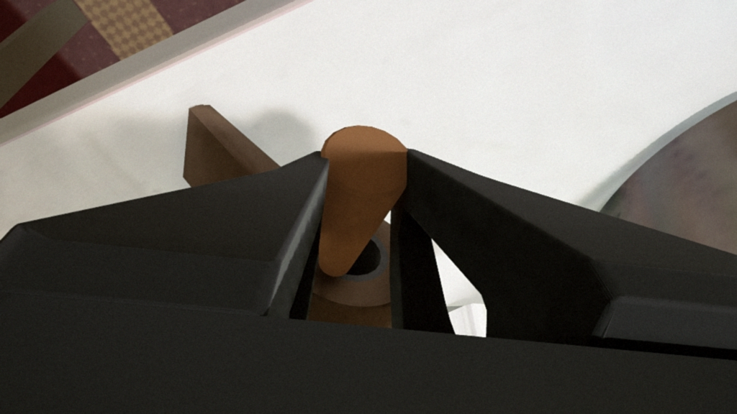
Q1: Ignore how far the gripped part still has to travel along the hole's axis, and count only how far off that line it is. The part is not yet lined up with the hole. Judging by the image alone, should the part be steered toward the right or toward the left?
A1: Toward the right
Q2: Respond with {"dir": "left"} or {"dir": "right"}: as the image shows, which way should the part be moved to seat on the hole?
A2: {"dir": "right"}
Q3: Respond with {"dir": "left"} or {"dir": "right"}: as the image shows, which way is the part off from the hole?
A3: {"dir": "left"}
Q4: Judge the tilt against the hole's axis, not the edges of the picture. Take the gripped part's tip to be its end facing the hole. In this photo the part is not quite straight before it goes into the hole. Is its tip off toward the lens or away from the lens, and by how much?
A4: Away from the lens, 16°
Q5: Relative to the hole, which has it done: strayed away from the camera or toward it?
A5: toward
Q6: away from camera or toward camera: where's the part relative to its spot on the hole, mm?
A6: toward camera, 8.0 mm
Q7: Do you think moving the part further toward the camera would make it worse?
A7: Yes
